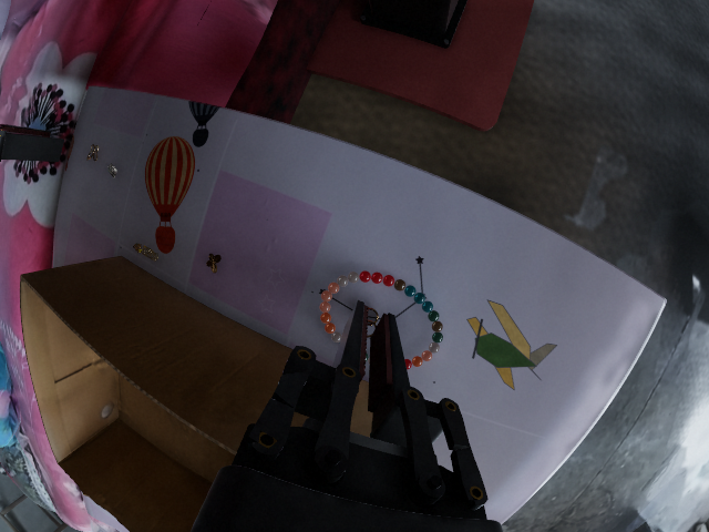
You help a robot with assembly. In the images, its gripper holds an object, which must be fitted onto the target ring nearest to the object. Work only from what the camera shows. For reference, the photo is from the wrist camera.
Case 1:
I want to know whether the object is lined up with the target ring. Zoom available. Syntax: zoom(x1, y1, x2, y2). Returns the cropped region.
zoom(310, 250, 430, 370)
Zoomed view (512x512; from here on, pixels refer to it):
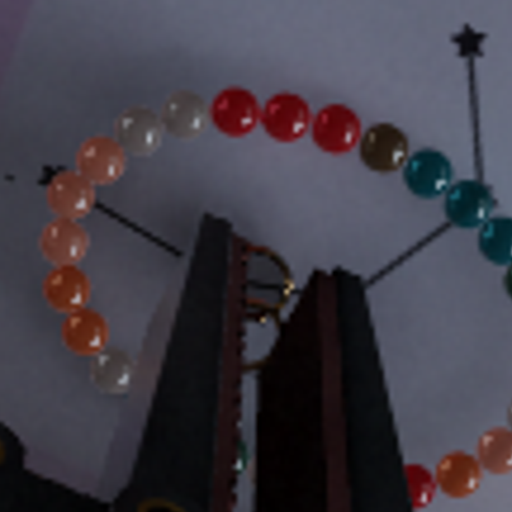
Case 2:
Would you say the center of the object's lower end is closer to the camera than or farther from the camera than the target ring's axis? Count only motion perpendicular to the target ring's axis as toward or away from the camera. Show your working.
Leading end at [241, 331], target ring at [252, 287]
Gap along the axis ≈ 11.3 mm
Pushed straight on, it lands at [251, 307]
Its miss has a component of 19.4 px farther from the camera
Scale that way ≈ 5.88 px/mm
Offset = 19.4 / 5.88 = 3.3 mm
Final answer: Farther
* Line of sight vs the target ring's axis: 19°
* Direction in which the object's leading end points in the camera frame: [0.04, -0.29, 0.96]
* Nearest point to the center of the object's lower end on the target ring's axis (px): [243, 310]
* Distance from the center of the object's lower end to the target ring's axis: 3.4 mm
